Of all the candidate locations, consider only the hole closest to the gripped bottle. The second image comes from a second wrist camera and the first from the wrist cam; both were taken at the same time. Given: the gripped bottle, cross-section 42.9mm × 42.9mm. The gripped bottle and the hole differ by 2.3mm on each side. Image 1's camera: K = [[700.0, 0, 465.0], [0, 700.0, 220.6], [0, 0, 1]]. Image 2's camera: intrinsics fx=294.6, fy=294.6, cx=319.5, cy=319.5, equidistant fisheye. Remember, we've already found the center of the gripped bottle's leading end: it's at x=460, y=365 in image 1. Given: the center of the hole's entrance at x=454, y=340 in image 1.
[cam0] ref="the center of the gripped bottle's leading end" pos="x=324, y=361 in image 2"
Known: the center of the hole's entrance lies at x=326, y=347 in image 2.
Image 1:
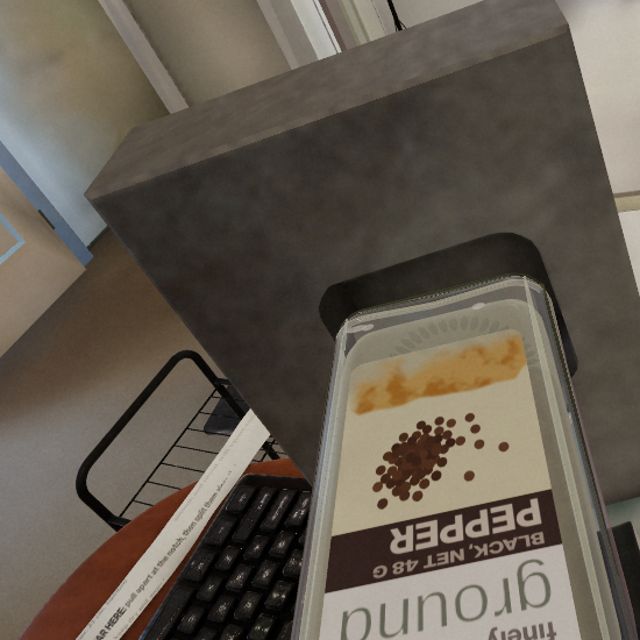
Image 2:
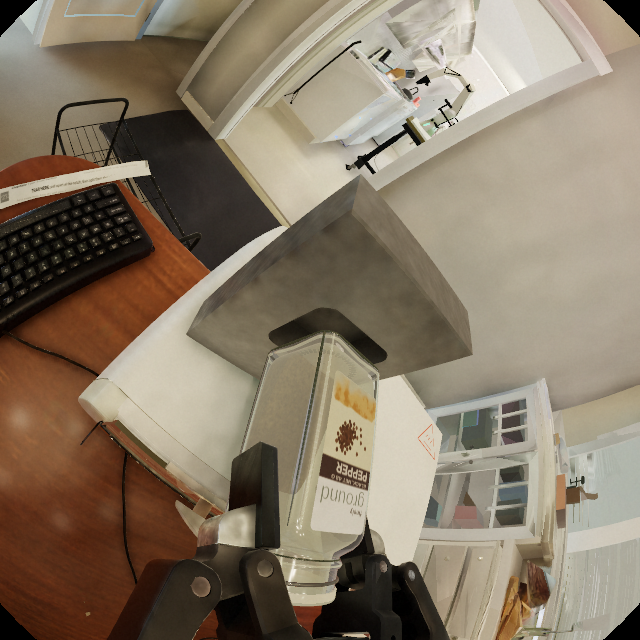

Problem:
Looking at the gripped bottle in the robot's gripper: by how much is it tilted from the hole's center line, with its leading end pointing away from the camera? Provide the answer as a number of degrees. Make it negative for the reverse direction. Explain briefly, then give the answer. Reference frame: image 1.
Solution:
Leading end at x=460, y=365
50 mm back along its center line: x=478, y=600
If it were straight, that would be at x=481, y=611
The difference has a component of 10.1 px closer to the camera
At about 3.54 px/mm, that's 10.1 / 3.54 = 2.9 mm
Its tail end leans asin(2.9 / 50) = 3° that way, so its leading end points farther from the camera
=> 3

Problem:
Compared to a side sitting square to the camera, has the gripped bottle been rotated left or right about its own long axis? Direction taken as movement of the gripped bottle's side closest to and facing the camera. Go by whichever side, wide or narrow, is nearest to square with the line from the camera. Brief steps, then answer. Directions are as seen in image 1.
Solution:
Across its leading end, its midline runs from x=363, y=388 to x=559, y=342
Square to the camera, that would run from x=359, y=373 to x=561, y=357
So it's rolled about 11° left
=> Left

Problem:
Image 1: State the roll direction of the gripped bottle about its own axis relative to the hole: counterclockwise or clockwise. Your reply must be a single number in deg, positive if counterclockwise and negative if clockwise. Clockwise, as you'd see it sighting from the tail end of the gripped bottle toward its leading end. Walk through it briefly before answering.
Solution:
Across its leading end, its midline runs from x=363, y=388 to x=559, y=342
Matched to the hole, that would run from x=366, y=394 to x=557, y=336
So it's rolled about 5° clockwise
=> -5

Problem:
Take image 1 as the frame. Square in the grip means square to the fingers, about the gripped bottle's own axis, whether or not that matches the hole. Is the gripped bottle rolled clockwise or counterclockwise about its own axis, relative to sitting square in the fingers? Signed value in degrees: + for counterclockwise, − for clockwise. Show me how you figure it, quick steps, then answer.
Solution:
Across its leading end, its midline runs from x=363, y=388 to x=559, y=342
Square in the fingers, that would run from x=368, y=397 to x=556, y=332
So it's rolled about 7° clockwise
=> -7

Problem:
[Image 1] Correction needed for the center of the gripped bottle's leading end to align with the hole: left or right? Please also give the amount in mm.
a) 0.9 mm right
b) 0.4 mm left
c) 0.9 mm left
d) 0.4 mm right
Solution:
c

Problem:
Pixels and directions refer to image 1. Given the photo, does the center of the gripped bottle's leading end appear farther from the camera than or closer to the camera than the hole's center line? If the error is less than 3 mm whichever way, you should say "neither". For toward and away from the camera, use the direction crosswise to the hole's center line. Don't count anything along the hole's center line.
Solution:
neither
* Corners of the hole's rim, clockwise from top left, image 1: x=304, y=293, x=529, y=221, x=585, y=381, x=393, y=435
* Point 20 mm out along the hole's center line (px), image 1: x=460, y=412
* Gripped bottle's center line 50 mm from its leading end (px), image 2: x=305, y=463
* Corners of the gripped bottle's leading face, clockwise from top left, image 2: x=264, y=349, x=332, y=323, x=384, y=371, x=318, y=387
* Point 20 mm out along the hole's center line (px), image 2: x=318, y=383
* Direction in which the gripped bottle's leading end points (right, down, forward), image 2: [0.16, -0.76, 0.63]
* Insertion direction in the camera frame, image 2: [0.20, -0.78, 0.60]
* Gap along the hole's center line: 7.6 mm
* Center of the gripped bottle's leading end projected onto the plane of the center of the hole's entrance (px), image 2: x=327, y=348
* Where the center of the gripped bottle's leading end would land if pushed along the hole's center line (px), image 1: x=458, y=340

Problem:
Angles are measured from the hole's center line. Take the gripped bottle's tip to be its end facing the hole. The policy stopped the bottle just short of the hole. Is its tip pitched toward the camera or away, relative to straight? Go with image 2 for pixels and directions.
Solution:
Its tip is pitched away from the camera.
